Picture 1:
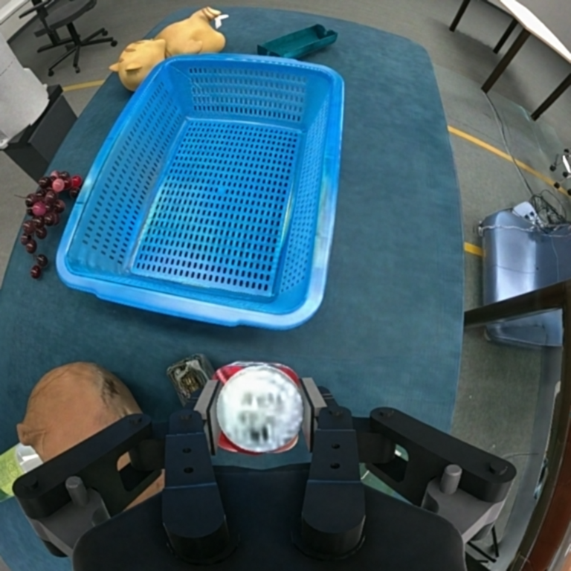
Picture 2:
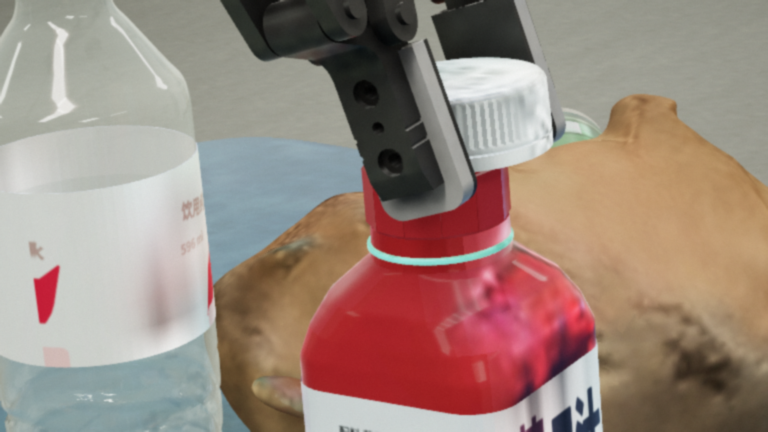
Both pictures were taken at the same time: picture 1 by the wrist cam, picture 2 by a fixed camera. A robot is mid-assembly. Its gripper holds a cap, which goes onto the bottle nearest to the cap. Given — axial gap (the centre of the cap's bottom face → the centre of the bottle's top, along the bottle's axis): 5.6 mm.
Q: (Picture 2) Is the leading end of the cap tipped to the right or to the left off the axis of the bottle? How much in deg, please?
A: right, 1 degree
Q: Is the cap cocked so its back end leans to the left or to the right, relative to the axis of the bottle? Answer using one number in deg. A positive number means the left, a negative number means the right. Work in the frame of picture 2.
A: 1
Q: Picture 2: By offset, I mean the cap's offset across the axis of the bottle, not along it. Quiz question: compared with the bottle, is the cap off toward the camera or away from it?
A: Toward it
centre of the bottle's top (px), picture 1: (253, 424)
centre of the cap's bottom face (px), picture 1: (260, 405)
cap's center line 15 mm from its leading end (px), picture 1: (260, 411)
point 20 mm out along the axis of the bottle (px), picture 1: (251, 435)
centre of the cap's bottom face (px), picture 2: (466, 148)
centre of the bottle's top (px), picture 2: (434, 161)
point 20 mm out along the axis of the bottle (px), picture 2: (427, 79)
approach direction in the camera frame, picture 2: [0.08, 0.95, 0.31]
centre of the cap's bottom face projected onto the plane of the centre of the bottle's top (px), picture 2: (468, 171)
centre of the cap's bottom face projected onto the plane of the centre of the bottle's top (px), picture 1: (261, 403)
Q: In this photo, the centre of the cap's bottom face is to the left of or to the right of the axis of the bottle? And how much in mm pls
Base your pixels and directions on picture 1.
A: right, 4 mm
